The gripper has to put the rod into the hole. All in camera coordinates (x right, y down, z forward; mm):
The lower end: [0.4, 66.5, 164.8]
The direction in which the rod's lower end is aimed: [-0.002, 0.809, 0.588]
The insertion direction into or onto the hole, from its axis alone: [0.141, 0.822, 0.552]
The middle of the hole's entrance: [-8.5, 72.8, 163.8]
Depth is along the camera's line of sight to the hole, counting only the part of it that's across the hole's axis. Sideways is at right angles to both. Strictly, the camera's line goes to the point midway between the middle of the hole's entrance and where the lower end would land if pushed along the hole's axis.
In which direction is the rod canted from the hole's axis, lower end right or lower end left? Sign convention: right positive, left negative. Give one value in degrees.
-7
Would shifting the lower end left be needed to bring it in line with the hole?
yes
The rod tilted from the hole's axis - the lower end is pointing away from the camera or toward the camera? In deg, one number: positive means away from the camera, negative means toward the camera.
4
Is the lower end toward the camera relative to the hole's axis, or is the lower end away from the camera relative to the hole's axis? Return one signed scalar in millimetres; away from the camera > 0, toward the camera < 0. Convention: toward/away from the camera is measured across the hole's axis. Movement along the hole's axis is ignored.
1.9
